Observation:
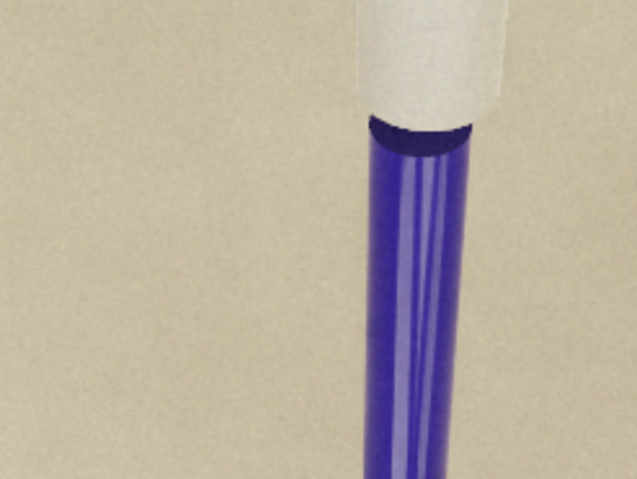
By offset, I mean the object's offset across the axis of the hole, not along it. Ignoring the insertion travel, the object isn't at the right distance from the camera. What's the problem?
It's too close to the camera.
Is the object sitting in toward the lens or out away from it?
in
